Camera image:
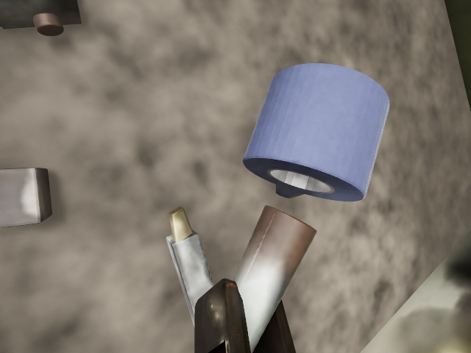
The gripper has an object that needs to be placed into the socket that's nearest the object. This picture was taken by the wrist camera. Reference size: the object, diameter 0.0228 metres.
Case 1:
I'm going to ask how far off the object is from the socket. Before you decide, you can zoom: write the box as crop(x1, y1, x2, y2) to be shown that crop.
crop(130, 70, 400, 340)
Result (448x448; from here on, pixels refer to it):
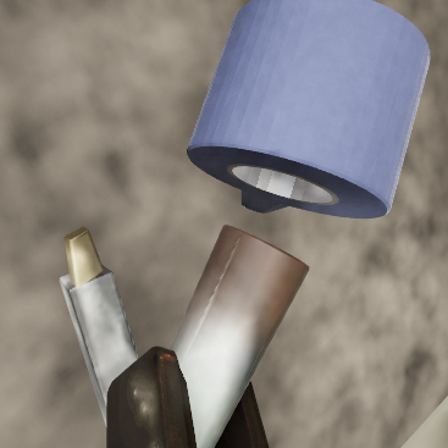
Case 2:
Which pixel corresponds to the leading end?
(266, 245)
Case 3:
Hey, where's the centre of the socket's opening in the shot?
(280, 185)
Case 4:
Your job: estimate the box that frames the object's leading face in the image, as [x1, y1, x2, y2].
[224, 223, 310, 267]
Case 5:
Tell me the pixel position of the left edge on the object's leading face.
(223, 223)
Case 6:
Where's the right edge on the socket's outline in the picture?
(332, 200)
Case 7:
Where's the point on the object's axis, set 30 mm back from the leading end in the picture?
(209, 359)
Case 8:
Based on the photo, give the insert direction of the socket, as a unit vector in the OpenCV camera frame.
[0.33, -0.93, 0.16]
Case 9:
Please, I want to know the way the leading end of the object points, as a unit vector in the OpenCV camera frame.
[0.46, -0.88, 0.11]
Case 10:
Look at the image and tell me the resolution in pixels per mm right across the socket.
4.1
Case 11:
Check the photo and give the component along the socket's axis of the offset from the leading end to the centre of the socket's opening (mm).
16 mm
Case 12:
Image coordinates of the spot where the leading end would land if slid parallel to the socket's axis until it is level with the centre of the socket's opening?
(284, 185)
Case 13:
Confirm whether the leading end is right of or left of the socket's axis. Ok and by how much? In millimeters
Right, 1 mm
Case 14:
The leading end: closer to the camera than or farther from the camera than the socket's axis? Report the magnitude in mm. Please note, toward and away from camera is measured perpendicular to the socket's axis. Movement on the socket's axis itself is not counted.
Closer, 1 mm
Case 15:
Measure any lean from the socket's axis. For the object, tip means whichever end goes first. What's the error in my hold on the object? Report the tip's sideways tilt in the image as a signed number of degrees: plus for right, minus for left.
9°
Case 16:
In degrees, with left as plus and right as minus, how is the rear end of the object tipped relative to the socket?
+9°
